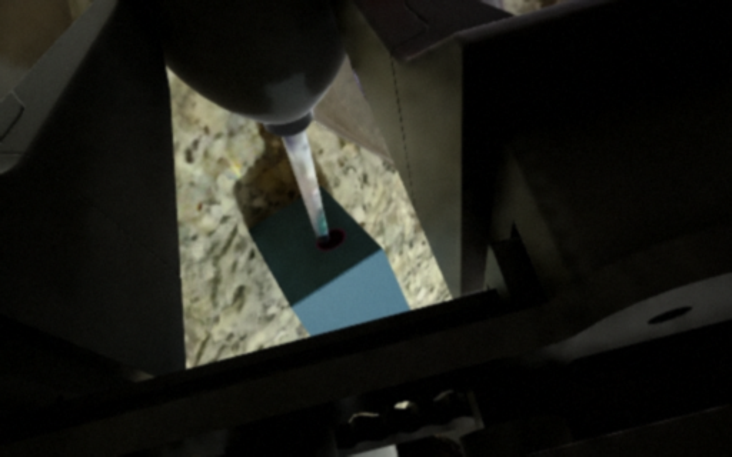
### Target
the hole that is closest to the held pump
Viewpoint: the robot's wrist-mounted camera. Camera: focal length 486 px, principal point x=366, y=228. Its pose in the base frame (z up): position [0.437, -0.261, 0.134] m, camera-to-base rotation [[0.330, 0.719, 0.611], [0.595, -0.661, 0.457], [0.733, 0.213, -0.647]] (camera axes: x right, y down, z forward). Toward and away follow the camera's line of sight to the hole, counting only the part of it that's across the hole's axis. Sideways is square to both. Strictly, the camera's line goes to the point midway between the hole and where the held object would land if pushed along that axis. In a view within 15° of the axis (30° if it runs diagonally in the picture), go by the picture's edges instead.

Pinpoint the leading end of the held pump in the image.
x=324, y=240

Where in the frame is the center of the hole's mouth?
x=330, y=239

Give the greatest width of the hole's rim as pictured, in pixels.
28

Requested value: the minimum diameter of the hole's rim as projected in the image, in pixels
17

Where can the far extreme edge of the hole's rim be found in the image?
x=326, y=232

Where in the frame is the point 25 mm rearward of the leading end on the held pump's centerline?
x=310, y=194

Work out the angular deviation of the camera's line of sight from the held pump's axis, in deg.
41

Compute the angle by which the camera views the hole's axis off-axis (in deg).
53

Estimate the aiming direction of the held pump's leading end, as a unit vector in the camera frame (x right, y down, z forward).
[0.12, 0.64, 0.75]

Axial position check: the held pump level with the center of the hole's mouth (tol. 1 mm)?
Yes

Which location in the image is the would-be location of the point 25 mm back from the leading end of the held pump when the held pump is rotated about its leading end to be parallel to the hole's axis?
x=296, y=189

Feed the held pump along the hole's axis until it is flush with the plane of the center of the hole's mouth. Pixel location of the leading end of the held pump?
x=324, y=242

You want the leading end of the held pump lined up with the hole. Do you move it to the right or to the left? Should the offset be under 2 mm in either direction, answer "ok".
Right

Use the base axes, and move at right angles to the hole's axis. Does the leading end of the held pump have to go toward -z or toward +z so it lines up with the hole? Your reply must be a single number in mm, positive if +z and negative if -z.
1.5

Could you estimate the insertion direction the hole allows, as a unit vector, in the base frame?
[1.00, 0.00, 0.00]

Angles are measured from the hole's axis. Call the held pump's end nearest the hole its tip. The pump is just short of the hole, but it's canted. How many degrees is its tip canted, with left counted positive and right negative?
+8°

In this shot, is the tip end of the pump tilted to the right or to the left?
It's tilted to the left.

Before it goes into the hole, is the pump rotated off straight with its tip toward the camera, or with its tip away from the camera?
It's rotated with its tip away from the camera.

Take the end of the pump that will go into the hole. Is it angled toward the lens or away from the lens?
Away from the lens

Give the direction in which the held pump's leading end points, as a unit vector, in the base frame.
[0.97, -0.01, -0.26]

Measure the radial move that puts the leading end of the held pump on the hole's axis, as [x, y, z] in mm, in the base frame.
[0.0, 2.0, 1.5]
